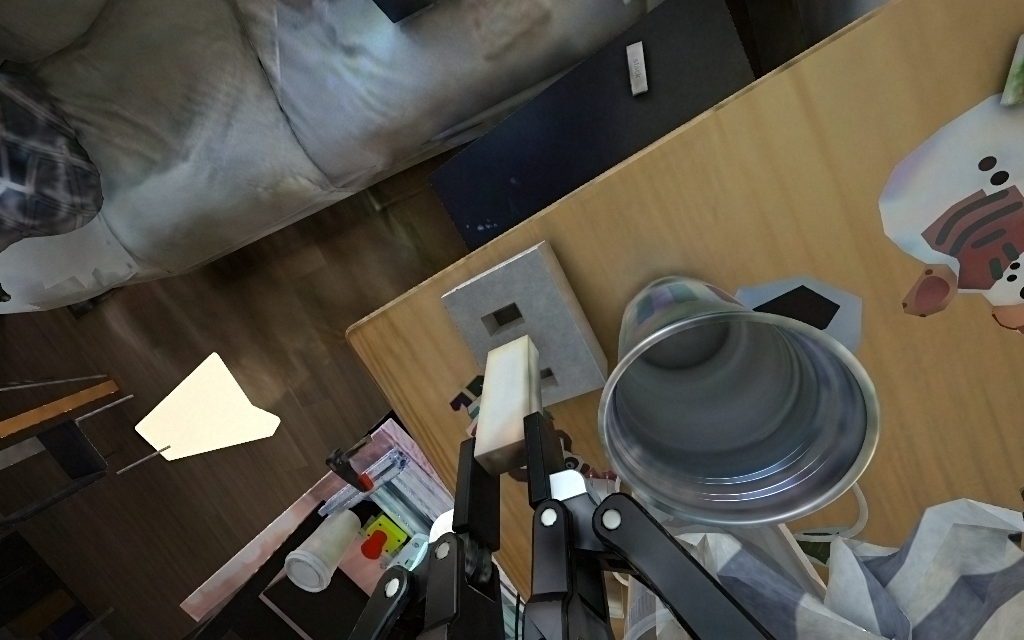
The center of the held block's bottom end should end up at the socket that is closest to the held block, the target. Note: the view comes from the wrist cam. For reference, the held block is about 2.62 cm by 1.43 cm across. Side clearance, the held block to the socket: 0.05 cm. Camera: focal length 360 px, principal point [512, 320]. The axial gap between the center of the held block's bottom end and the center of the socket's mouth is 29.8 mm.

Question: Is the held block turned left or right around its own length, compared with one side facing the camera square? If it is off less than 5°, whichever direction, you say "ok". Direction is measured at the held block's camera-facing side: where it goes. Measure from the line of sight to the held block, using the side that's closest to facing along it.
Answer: left
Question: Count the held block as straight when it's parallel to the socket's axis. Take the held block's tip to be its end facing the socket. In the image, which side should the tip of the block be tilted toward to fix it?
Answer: Right
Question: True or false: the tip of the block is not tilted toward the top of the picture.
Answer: False
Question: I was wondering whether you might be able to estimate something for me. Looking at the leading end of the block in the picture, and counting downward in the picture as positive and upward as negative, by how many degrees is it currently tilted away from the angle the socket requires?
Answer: -10°
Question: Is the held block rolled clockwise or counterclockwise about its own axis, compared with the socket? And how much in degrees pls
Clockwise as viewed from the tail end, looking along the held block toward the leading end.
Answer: clockwise, 2°
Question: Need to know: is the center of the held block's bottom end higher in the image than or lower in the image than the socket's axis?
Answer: lower
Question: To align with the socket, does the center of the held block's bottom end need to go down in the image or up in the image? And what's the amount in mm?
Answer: up, 8.2 mm
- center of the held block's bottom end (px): [513, 352]
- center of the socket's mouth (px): [502, 320]
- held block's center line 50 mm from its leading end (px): [510, 413]
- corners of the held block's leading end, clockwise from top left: [487, 351], [527, 333], [539, 352], [499, 369]
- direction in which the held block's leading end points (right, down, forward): [0.03, -0.49, 0.87]
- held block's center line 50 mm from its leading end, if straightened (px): [487, 396]
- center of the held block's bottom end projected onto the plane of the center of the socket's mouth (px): [524, 333]
